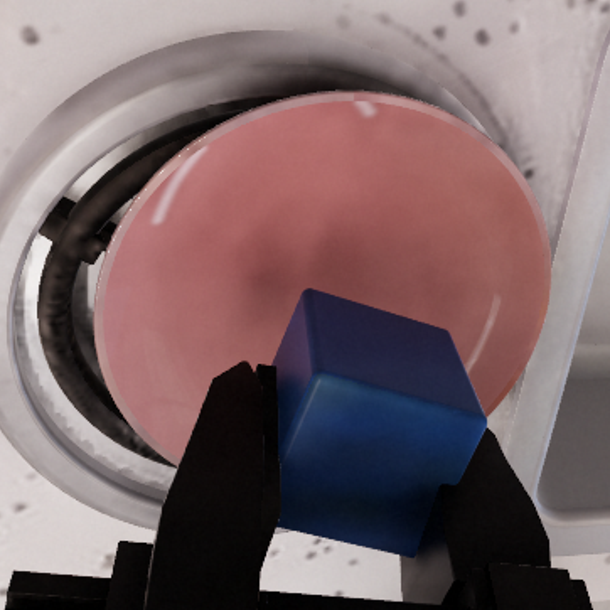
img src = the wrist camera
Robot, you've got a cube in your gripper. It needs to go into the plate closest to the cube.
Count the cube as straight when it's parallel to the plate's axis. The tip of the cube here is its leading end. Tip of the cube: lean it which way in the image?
Left

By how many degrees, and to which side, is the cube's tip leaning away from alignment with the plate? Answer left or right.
4 degrees, right

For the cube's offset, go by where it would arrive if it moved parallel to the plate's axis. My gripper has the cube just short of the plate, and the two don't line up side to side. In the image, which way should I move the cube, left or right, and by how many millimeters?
Right, 1.2 mm

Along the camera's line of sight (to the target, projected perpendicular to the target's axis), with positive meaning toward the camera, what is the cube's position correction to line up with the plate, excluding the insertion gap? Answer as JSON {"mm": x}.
{"mm": 0.7}

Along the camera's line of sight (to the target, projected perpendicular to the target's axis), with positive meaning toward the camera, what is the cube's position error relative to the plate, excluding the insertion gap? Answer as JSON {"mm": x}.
{"mm": -0.7}

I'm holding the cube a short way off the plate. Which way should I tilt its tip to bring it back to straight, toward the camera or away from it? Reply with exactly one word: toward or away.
toward

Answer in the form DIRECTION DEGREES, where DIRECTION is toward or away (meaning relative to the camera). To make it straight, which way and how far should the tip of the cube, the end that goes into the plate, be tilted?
toward 5

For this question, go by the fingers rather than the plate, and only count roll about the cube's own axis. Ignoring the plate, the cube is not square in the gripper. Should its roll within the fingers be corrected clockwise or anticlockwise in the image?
Anticlockwise

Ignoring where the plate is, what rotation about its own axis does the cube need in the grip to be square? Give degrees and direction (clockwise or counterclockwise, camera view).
8° counterclockwise

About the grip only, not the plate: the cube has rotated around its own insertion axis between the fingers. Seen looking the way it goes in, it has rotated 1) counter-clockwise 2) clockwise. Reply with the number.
2
